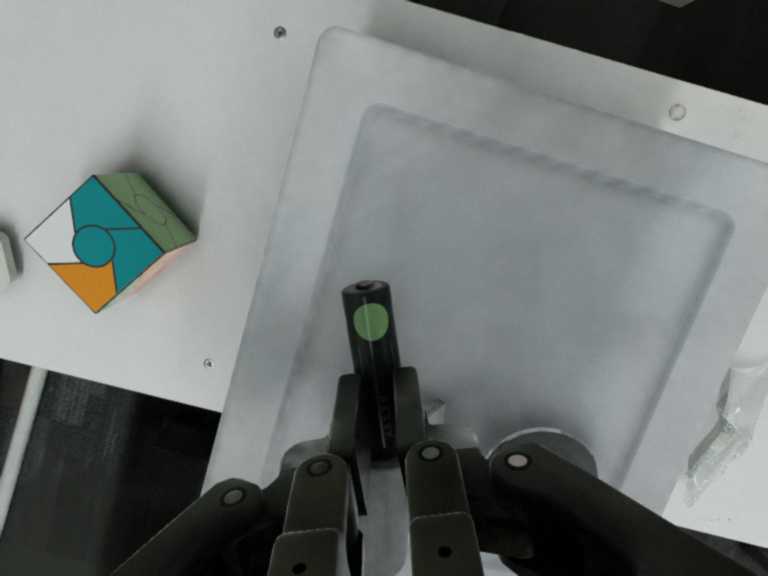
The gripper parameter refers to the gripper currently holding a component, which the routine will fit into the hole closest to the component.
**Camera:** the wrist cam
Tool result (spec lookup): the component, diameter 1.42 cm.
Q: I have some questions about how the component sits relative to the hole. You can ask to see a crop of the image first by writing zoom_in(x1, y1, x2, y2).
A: zoom_in(290, 250, 510, 470)
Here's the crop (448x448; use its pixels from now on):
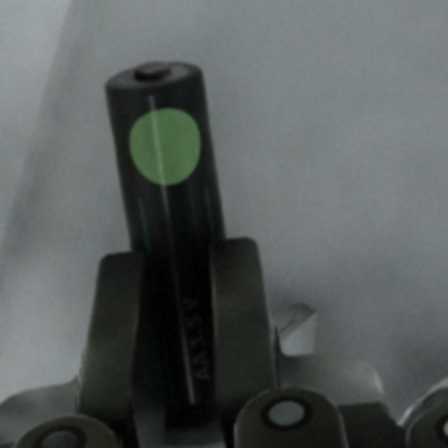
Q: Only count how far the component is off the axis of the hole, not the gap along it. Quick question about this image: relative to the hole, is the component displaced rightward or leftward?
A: It's displaced rightward.
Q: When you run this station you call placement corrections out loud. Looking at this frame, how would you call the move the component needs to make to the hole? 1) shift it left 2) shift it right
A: 1
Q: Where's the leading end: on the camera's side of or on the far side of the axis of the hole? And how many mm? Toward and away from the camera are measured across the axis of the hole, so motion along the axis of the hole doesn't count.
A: far side, 0.4 mm
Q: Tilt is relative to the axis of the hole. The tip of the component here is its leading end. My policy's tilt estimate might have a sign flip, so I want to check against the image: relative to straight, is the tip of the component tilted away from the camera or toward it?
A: The tip is tilted away from the camera.
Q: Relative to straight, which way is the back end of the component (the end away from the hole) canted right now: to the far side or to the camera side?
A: Camera side
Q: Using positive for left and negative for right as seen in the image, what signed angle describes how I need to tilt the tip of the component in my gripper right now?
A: 13°
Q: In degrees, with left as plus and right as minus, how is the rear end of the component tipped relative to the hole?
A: +13°
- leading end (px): [200, 383]
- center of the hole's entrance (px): [175, 402]
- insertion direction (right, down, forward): [-0.08, 0.97, 0.22]
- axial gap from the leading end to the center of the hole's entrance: 3.3 mm
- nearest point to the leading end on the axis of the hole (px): [176, 382]
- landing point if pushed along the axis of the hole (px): [198, 403]
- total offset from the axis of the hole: 3.6 mm
